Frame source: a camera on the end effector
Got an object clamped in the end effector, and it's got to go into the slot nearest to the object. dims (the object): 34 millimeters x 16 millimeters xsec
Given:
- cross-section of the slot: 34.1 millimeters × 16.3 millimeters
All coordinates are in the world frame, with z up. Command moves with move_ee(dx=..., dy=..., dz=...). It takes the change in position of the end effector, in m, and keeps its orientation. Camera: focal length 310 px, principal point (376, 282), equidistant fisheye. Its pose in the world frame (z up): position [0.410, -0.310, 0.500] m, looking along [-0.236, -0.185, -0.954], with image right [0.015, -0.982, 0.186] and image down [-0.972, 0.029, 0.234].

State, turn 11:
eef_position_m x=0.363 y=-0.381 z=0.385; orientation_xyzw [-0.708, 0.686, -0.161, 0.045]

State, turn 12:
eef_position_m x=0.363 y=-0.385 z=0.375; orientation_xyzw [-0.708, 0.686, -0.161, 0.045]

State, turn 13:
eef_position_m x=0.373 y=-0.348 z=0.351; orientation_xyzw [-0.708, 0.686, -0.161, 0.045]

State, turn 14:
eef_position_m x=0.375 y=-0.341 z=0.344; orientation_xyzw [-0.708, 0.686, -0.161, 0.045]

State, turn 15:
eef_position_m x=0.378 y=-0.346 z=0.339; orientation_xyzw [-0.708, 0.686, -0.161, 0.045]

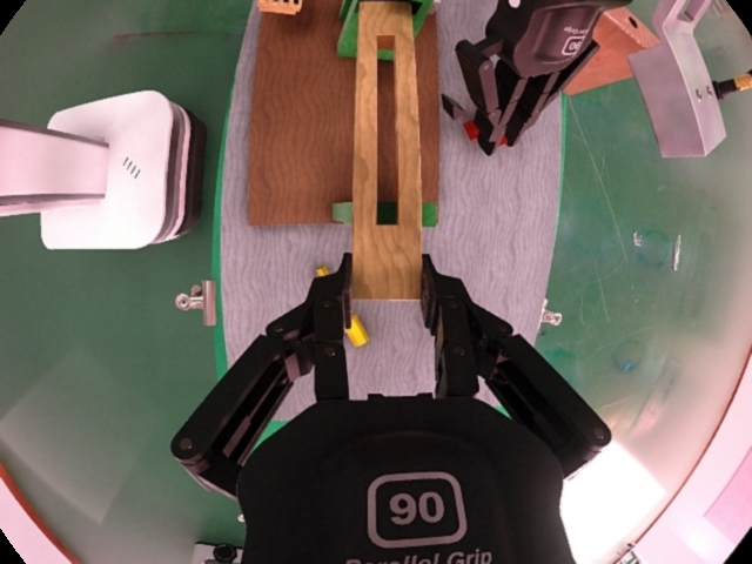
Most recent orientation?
[-0.708, 0.686, -0.161, 0.045]
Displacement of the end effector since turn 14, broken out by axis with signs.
x=0.003 y=-0.005 z=-0.005
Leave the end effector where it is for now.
move_ee(dx=0.000, dy=0.000, dz=0.000)
